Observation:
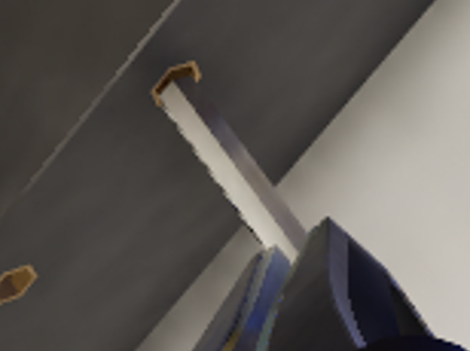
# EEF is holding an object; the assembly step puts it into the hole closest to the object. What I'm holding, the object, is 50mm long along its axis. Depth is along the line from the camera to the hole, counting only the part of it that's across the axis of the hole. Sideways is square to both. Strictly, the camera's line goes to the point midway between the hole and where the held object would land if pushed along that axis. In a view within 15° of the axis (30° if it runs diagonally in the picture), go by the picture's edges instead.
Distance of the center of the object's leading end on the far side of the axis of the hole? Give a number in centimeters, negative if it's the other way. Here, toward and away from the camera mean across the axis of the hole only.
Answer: -0.30

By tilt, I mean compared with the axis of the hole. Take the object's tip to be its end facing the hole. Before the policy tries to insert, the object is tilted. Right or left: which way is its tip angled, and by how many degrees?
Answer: Right, 3 degrees

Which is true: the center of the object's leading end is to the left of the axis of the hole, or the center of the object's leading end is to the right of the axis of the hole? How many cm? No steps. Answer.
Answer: 0.05 cm left

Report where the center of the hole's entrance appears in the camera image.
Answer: (176, 83)

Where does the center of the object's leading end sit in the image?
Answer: (176, 90)

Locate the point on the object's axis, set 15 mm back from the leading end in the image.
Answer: (242, 180)

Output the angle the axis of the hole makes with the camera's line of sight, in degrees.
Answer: 59

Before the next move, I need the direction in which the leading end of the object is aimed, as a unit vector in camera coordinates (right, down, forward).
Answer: [-0.51, -0.67, 0.54]

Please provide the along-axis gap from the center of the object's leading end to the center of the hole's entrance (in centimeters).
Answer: 0.26

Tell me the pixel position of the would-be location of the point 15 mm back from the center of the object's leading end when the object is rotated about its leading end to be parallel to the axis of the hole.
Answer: (247, 175)

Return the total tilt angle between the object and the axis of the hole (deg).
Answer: 3
